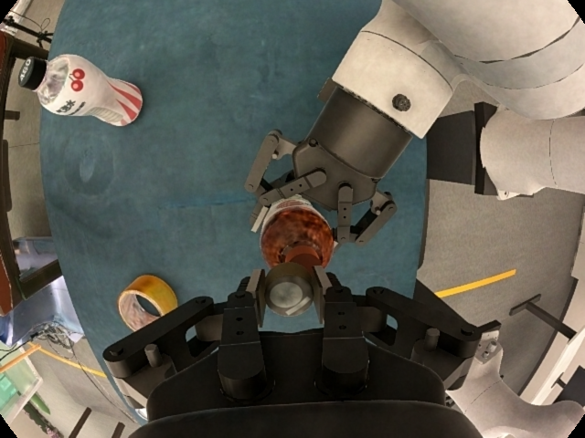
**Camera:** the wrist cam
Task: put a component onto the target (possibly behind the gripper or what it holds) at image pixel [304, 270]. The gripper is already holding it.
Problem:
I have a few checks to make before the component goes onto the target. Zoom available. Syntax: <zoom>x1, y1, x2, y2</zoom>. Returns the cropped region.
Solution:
<zoom>210, 230, 340, 360</zoom>
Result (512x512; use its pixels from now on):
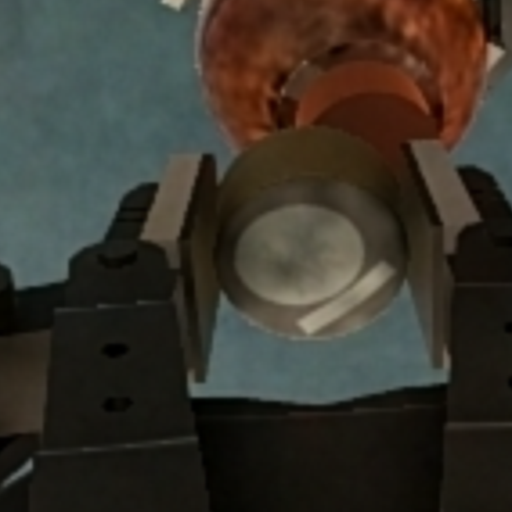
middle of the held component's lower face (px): (309, 210)
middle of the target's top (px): (371, 157)
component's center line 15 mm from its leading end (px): (312, 255)
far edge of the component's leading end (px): (327, 286)
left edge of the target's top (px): (300, 172)
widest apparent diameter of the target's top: 145 px
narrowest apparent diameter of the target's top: 128 px
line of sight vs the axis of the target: 25.5°
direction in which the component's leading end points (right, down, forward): [-0.05, -0.21, 0.98]
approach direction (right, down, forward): [-0.08, -0.21, 0.97]
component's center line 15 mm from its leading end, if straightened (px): (315, 255)
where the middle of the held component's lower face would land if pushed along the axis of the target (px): (305, 183)

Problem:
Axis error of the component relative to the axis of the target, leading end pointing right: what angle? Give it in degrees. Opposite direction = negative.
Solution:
1.7

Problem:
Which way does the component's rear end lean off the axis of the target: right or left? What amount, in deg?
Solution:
left, 1.7°

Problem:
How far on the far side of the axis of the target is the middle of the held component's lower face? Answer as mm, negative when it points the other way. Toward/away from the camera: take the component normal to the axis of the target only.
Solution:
2

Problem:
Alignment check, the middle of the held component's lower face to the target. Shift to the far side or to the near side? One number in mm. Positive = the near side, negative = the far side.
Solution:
2
